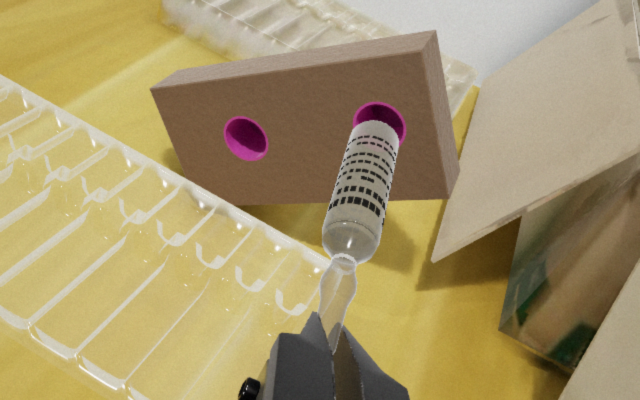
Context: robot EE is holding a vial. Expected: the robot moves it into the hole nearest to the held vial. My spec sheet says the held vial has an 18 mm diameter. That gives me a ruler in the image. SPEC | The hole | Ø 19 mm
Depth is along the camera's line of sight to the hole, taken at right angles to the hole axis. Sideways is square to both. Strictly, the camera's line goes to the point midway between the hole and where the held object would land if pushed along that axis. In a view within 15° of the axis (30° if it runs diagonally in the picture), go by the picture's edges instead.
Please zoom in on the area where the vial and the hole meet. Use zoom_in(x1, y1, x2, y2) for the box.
zoom_in(230, 40, 460, 270)
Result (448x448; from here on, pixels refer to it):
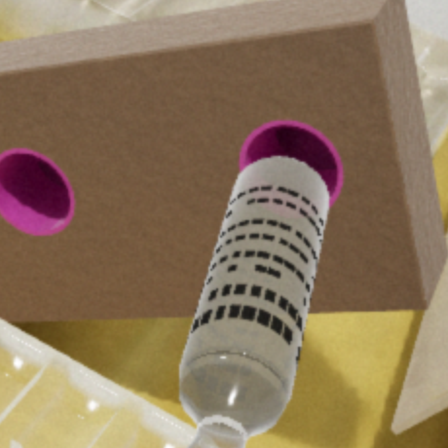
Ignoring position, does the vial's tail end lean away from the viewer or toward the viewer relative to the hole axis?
away
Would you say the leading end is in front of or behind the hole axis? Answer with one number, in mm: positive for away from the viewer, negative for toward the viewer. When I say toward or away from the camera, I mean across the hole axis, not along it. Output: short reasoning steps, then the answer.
Leading end at [282, 192], hole at [290, 170]
Gap along the axis ≈ 12.6 mm
Pushed straight in, it lands at [301, 163]
Its miss has a component of 12.1 px toward the viewer
Scale that way ≈ 4.5 px/mm
Offset = 12.1 / 4.5 = 2.7 mm
Answer: -2.7
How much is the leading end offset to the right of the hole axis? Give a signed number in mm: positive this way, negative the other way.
1.0
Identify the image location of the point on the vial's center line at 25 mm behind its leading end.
[260, 279]
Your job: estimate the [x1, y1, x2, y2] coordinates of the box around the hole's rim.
[244, 125, 337, 213]
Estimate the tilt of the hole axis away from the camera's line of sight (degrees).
31°
